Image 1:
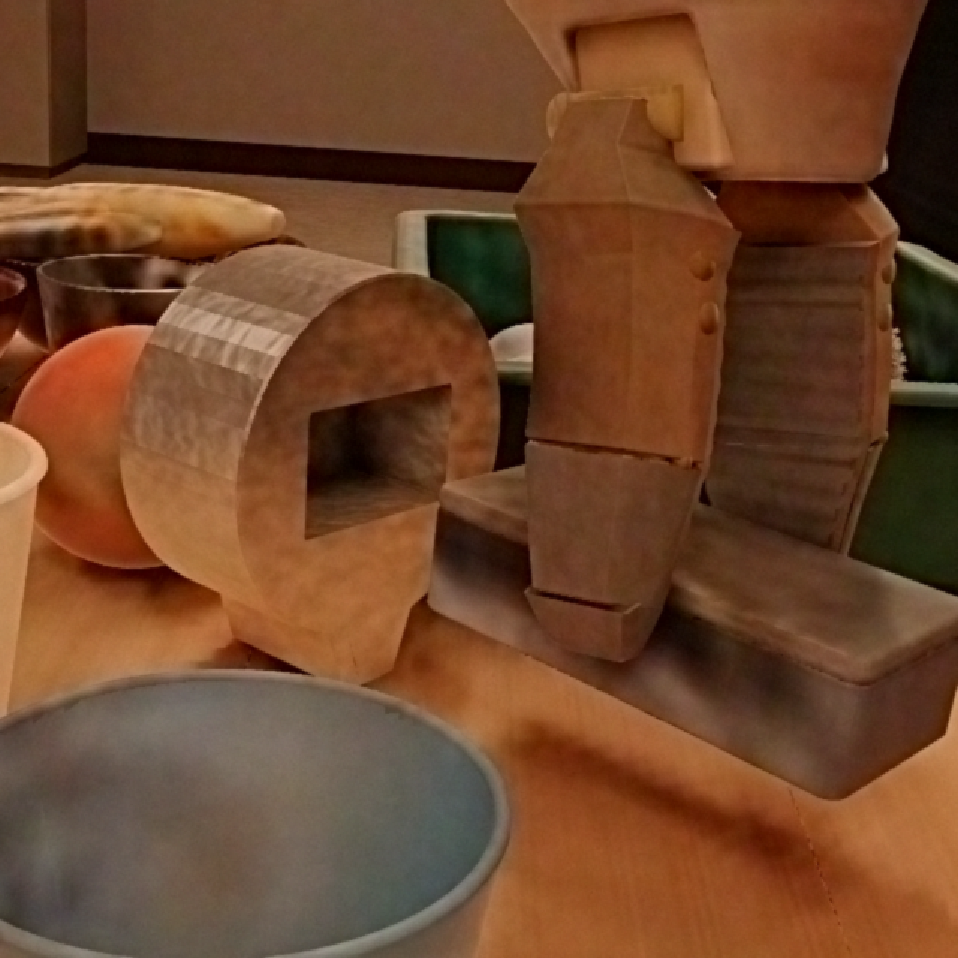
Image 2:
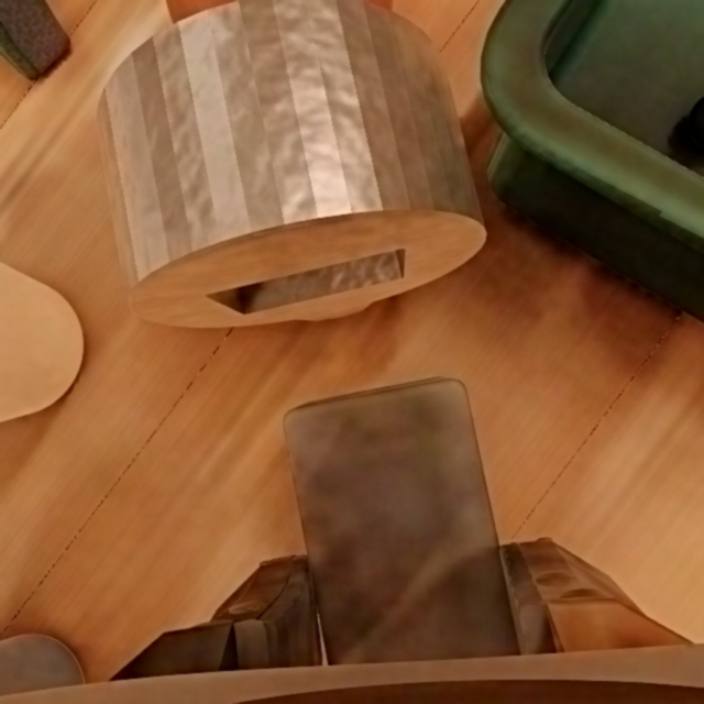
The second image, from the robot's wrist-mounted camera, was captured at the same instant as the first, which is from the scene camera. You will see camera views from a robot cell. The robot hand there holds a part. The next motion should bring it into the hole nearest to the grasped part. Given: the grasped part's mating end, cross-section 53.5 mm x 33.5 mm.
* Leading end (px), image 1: (495, 525)
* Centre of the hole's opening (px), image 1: (380, 459)
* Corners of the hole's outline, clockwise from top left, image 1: (309, 413), (452, 382), (444, 499), (304, 540)
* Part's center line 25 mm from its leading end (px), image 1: (567, 556)
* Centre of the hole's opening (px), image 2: (313, 285)
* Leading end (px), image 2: (372, 391)
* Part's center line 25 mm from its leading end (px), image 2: (387, 469)
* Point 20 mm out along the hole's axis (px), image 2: (327, 350)
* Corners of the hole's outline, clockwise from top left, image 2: (202, 295), (405, 247), (403, 278), (244, 314)
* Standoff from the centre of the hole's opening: 34.3 mm
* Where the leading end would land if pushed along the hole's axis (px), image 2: (349, 286)
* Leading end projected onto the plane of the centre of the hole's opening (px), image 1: (403, 492)
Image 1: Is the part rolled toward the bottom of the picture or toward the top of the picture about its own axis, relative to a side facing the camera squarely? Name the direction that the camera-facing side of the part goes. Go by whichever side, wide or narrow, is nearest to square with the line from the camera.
Down
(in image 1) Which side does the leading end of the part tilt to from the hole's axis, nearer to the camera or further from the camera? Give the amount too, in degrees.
0 degrees
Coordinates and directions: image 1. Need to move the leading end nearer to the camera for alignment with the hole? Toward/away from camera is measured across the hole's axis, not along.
Yes
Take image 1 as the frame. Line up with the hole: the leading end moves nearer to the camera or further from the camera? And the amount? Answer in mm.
13.7 mm nearer
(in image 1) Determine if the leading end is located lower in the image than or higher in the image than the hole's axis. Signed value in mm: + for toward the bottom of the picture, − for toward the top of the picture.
6.8
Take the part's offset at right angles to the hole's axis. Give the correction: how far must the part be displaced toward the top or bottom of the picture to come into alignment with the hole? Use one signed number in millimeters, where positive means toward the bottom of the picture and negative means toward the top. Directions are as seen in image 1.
-6.8 mm
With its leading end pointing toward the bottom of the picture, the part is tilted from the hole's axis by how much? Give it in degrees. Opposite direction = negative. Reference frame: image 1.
-3
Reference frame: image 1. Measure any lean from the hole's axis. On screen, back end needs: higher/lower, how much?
Higher, 3°
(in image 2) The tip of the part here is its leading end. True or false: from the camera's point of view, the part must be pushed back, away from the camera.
False
